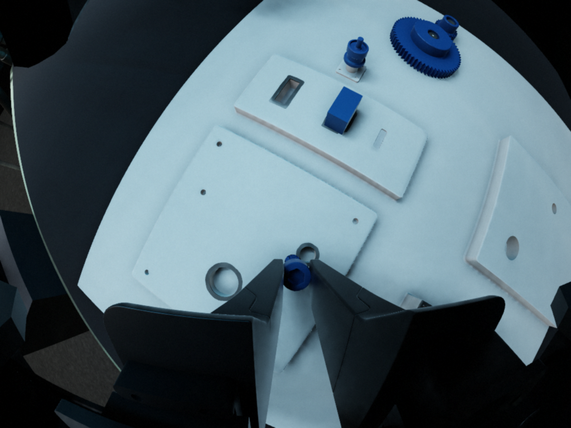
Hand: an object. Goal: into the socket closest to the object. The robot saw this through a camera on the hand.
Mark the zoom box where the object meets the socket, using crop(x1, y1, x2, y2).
crop(230, 200, 330, 300)
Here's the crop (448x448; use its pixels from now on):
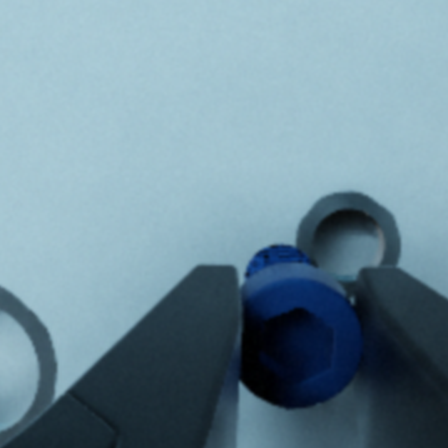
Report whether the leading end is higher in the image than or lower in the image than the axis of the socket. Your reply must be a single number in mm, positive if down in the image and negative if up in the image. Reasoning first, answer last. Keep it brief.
Leading end at (279, 277), socket at (348, 245)
Gap along the axis ≈ 2.8 mm
Pushed straight in, it lands at (279, 275)
Its miss has a component of 29.8 px down in the image
Scale that way ≈ 8.3 px/mm
Offset = 29.8 / 8.3 = 3.6 mm
Answer: 3.6
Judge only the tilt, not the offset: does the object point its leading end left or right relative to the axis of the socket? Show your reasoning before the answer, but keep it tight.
Leading end at (279, 277)
20 mm back along its center line: (291, 318)
If it were straight, that would be at (277, 295)
The difference has a component of 13.7 px right
At about 9.98 px/mm, that's 13.7 / 9.98 = 1.4 mm
Its rear end leans asin(1.4 / 20) = 4° that way, so its leading end points left
Answer: Left
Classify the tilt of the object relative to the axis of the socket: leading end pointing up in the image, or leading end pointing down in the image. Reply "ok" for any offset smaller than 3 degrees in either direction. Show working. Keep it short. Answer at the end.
Leading end at (279, 277)
20 mm back along its center line: (291, 318)
If it were straight, that would be at (277, 295)
The difference has a component of 23.8 px down in the image
At about 9.9 px/mm, that's 23.8 / 9.9 = 2.4 mm
Its rear end leans asin(2.4 / 20) = 7° that way, so its leading end points up in the image
Answer: Up
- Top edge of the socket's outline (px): (348, 208)
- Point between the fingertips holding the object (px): (282, 315)
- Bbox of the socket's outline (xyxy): [312, 209, 384, 281]
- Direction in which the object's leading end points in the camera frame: [-0.03, -0.02, 1.00]
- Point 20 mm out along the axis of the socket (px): (358, 257)
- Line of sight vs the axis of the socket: 5 degrees
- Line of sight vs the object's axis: 13 degrees
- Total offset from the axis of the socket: 9.0 mm
